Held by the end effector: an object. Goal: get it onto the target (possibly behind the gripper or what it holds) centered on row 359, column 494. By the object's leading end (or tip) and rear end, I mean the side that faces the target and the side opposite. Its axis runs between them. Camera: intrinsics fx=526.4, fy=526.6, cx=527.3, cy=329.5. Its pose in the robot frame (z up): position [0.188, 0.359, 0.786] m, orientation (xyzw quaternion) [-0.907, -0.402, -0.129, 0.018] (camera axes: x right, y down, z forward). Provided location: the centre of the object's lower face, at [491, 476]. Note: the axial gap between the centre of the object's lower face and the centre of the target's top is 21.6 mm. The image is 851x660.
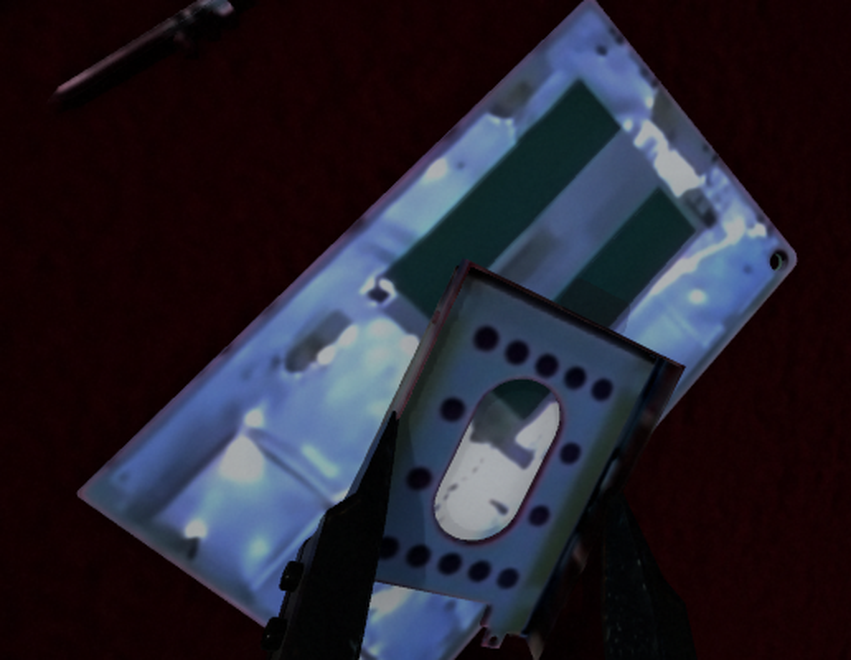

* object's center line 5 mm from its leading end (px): [496, 485]
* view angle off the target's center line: 13°
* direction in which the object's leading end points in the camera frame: [-0.31, -0.21, 0.93]
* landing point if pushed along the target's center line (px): [480, 454]
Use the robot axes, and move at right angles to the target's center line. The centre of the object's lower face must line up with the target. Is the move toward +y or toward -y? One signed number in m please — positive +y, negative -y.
0.0248
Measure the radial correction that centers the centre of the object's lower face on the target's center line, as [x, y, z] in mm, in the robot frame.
[-20.1, 24.8, 0.0]
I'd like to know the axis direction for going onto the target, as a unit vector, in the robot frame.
[0.00, 0.00, -1.00]
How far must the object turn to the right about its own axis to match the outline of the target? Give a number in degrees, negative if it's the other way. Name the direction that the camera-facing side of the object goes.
20
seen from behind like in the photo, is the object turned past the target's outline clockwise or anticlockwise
anticlockwise
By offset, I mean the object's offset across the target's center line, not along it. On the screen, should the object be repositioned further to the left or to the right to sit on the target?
It should be repositioned further to the right.
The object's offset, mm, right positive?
-5.1 mm
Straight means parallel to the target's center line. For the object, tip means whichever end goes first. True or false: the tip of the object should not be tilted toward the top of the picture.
True
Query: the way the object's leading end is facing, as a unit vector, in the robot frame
[-0.15, 0.04, -0.99]
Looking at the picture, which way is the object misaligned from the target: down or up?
Down
